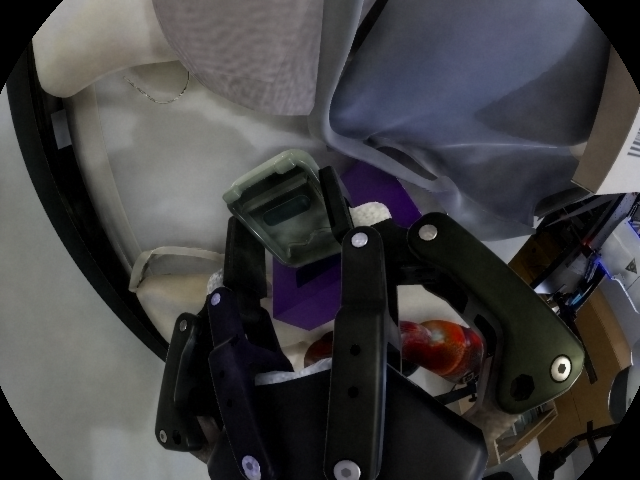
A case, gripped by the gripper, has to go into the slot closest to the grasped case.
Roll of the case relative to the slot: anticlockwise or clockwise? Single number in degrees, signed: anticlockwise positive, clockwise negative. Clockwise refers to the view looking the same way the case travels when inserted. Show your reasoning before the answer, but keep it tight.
Across its leading end, its midline runs from (296,262) to (352,241)
Matched to the slot, that would run from (296,264) to (351,239)
So it's rolled about 5° clockwise
Answer: -5
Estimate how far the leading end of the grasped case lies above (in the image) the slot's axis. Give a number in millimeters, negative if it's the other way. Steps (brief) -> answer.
Leading end at (323,252), slot at (325,261)
Gap along the axis ≈ 3.2 mm
Pushed straight in, it lands at (327,254)
Its miss has a component of 6.5 px toward the top of the picture
Scale that way ≈ 1.87 px/mm
Offset = 6.5 / 1.87 = 3.5 mm
Answer: +3.5
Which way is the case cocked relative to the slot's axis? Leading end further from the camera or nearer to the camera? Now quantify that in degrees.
3° further
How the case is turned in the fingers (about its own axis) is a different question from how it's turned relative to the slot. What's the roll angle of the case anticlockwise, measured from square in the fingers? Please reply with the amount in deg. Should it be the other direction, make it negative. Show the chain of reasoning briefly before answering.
Across its leading end, its midline runs from (296,262) to (352,241)
Square in the fingers, that would run from (296,264) to (351,239)
So it's rolled about 5° clockwise
Answer: -5
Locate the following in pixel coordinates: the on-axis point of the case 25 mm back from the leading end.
(298,220)
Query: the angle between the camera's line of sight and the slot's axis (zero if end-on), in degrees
50
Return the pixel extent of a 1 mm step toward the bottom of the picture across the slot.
1.9
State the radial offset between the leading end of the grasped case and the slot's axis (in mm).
3.9
